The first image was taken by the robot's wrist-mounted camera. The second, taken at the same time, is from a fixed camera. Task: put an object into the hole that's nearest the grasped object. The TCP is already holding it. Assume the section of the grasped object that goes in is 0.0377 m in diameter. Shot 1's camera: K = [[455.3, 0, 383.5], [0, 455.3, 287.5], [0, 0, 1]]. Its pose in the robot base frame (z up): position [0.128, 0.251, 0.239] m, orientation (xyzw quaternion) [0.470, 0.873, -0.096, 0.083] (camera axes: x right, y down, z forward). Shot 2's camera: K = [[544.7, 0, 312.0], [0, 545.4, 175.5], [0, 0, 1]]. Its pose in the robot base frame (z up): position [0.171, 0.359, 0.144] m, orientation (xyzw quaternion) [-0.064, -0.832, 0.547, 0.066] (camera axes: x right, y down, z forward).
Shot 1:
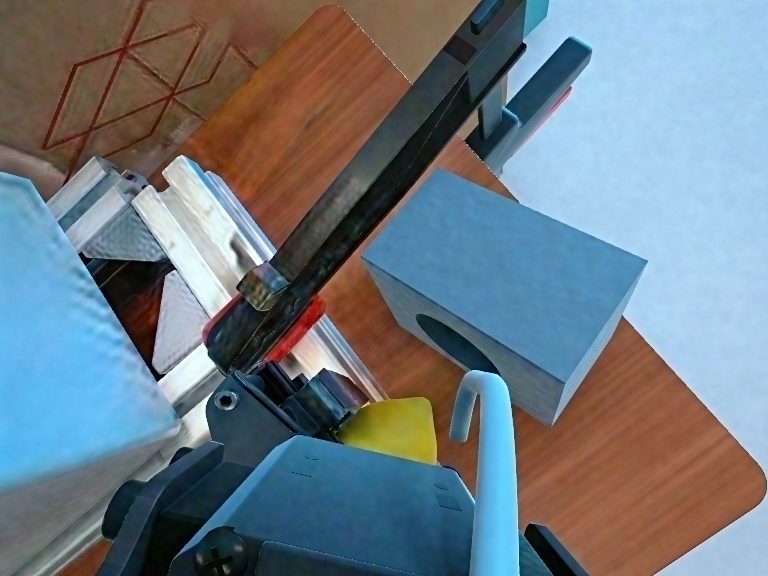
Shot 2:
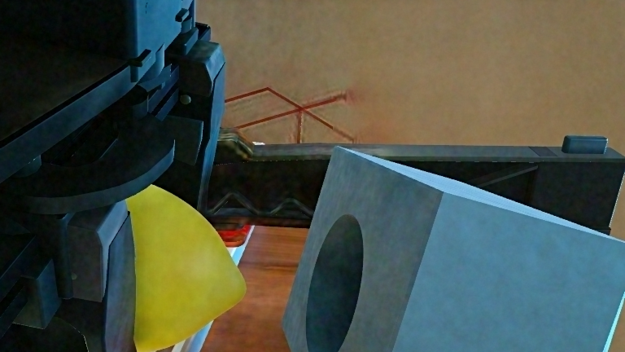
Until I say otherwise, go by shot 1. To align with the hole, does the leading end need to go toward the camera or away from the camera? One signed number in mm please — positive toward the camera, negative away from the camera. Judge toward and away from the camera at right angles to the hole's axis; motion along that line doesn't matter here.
4.8
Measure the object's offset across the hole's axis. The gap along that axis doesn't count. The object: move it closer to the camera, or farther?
Closer
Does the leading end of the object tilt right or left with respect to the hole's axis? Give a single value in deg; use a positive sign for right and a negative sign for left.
0.7
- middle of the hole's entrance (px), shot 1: (456, 347)
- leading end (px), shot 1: (427, 399)
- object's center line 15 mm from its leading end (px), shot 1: (402, 431)
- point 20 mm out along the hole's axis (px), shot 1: (424, 389)
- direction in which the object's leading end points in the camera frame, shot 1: [0.64, -0.74, 0.22]
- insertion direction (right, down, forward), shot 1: [0.63, -0.75, 0.22]
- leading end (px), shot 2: (245, 291)
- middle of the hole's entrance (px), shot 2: (331, 287)
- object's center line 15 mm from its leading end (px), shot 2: (186, 278)
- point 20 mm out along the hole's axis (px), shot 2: (258, 271)
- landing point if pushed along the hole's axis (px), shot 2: (327, 308)
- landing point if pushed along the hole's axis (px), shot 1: (461, 354)
